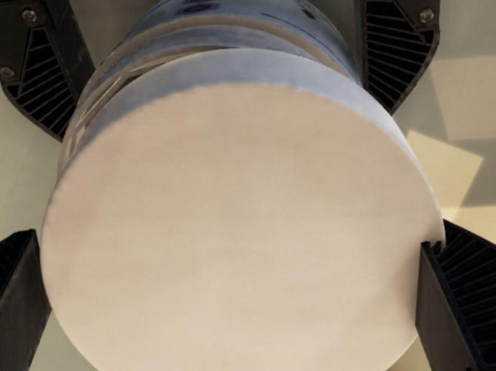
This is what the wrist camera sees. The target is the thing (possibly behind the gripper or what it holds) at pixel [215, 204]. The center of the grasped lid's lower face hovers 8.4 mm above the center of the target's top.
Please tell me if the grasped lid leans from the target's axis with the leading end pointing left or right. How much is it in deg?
4 deg left
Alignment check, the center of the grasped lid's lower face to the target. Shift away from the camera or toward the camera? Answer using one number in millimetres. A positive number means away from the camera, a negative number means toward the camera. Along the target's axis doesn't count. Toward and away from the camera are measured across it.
-0.2
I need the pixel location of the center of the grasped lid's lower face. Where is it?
[242, 223]
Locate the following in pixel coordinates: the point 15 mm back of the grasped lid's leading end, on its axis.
[243, 251]
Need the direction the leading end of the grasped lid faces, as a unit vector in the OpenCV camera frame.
[-0.01, -0.48, 0.88]
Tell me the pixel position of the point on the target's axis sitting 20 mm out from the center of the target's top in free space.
[208, 239]
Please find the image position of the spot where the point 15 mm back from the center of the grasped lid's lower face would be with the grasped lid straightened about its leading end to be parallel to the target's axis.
[239, 251]
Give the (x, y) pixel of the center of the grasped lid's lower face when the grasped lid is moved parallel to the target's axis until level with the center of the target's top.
[244, 209]
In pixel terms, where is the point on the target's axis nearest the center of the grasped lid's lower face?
[212, 218]
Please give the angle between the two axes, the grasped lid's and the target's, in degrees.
4
